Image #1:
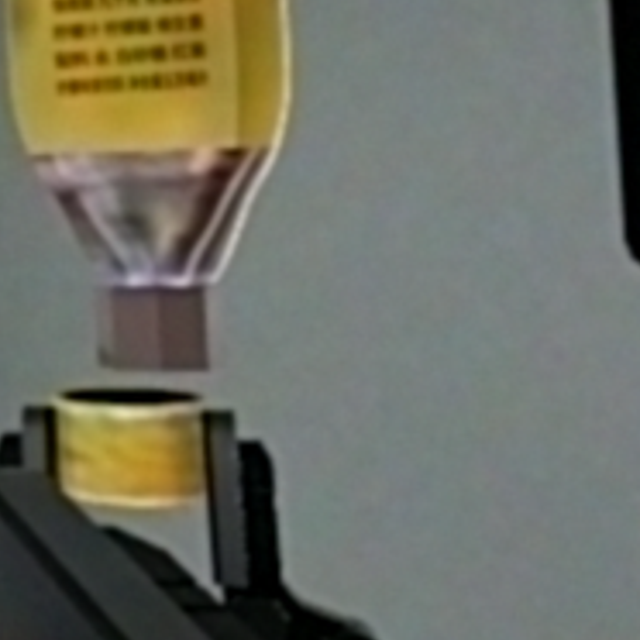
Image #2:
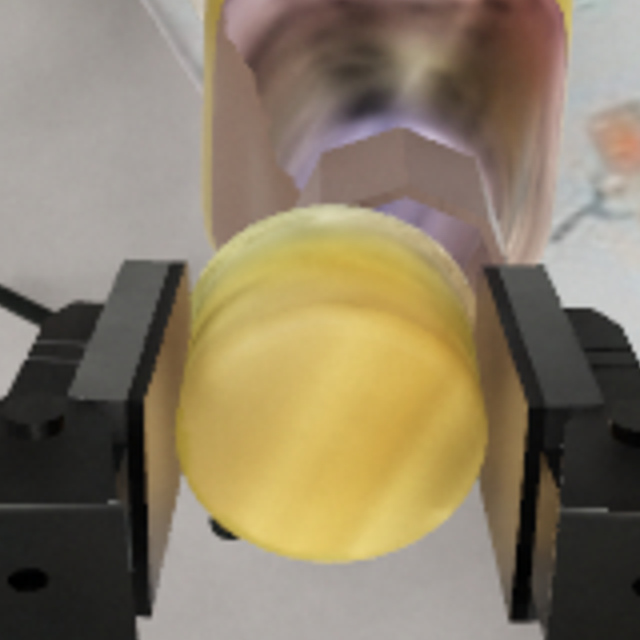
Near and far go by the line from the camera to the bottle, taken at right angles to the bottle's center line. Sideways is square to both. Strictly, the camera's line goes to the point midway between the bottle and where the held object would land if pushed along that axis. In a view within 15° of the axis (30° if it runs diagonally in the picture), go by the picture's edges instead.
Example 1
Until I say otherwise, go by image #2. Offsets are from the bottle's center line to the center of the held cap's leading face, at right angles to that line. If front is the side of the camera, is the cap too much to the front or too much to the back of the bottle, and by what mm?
Too much to the back, 1.6 mm.
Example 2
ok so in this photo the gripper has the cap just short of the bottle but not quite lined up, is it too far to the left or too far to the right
too far to the left
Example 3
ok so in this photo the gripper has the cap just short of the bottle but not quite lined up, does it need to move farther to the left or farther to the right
farther to the right
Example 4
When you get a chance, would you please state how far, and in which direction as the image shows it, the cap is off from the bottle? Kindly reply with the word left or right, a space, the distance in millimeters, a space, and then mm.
left 7.8 mm
